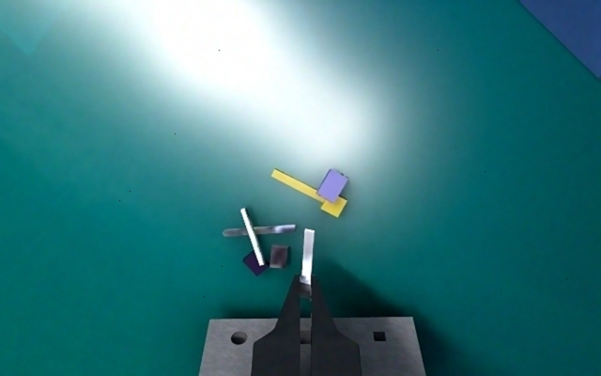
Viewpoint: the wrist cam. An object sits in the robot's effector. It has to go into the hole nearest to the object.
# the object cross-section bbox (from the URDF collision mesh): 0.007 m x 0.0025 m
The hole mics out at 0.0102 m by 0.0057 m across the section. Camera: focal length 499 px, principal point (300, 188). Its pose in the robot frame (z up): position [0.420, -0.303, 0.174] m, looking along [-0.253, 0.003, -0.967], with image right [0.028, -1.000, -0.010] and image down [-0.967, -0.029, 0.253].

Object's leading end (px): (304, 295)
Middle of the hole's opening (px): (309, 337)
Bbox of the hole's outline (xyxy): [294, 330, 324, 344]
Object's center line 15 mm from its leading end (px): (306, 262)
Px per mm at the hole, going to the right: 2.9
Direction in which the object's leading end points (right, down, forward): [-0.04, 0.82, 0.58]
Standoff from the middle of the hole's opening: 12.0 mm
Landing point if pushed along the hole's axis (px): (305, 318)
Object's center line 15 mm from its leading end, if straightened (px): (303, 262)
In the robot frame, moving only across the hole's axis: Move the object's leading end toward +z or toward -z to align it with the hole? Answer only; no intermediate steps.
+z
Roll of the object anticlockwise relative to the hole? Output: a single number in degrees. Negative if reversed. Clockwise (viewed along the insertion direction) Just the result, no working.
-16
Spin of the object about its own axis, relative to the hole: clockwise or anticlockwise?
Clockwise
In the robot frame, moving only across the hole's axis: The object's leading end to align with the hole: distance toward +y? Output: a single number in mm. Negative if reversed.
-1.4
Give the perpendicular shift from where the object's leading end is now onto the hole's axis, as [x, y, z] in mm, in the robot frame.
[-2.7, -1.4, 7.5]
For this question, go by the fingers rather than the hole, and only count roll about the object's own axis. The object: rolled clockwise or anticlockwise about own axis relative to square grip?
Clockwise
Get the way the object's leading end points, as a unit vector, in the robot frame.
[-0.94, 0.02, -0.35]
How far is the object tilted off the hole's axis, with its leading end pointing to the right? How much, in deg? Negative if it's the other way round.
-4
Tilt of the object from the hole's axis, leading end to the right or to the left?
Left
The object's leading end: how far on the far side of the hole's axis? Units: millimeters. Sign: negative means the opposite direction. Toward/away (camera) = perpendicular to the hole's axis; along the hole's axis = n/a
8.0
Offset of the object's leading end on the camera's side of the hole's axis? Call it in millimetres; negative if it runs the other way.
-8.0
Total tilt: 4°
